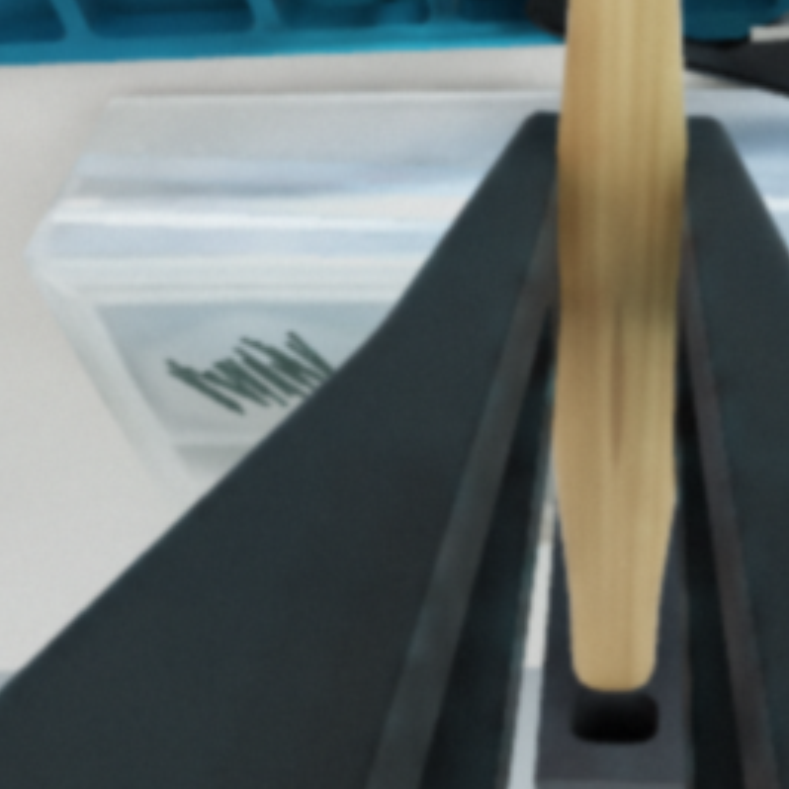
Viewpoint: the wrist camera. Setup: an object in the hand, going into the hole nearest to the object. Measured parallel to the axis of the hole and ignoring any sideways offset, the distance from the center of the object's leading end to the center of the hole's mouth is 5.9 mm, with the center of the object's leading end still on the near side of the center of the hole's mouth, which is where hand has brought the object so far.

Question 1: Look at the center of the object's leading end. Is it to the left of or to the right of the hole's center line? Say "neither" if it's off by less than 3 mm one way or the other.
neither
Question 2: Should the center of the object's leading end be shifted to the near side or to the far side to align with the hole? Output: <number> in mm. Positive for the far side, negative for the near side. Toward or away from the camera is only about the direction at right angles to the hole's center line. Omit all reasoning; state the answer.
-2.2
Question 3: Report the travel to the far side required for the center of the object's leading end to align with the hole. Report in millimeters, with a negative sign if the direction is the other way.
-2.2
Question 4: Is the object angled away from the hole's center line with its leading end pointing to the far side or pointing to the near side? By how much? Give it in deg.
1.0 degrees to the near side
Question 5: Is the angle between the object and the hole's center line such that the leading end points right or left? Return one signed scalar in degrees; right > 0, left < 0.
+0.9
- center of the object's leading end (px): [613, 679]
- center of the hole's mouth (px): [614, 716]
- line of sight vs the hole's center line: 16.2 degrees
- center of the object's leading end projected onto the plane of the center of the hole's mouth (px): [612, 696]
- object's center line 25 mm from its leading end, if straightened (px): [617, 598]
